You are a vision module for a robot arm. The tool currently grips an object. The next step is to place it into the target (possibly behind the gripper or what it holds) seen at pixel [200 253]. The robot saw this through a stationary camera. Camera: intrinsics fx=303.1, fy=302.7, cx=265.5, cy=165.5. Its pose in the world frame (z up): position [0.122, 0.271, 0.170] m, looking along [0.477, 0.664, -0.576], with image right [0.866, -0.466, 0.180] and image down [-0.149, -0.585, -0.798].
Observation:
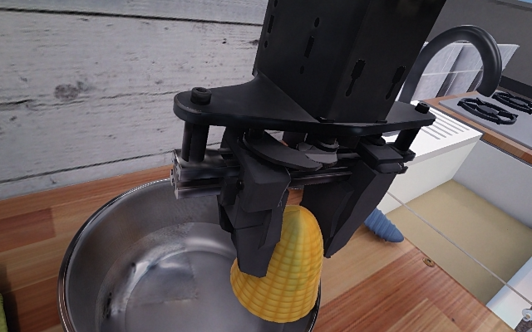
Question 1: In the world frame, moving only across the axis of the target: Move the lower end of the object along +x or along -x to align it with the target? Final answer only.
-x
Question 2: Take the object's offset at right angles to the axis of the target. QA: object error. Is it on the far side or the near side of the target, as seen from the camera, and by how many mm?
Near side, 7.4 mm
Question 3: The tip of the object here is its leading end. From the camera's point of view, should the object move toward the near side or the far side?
Toward the far side.
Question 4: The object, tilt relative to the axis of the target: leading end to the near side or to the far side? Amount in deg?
4° to the near side
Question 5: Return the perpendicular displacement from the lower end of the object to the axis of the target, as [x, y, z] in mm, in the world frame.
[-25.8, 26.2, 0.0]
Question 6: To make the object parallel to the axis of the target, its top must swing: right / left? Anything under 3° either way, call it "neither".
neither
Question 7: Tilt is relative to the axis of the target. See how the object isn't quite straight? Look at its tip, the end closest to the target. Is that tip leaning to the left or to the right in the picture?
Left
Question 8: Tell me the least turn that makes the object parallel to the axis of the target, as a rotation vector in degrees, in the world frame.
[2, -4, 0]
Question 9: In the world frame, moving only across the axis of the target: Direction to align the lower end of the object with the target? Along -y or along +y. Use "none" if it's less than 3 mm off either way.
+y
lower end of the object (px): [274, 279]
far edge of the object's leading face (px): [276, 246]
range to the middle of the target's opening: 15.3 cm
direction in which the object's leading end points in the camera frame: [-0.23, 0.83, 0.51]
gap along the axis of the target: 1.7 mm
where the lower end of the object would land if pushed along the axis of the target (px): [273, 281]
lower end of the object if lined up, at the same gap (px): [201, 251]
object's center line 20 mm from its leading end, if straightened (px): [283, 251]
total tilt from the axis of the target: 5°
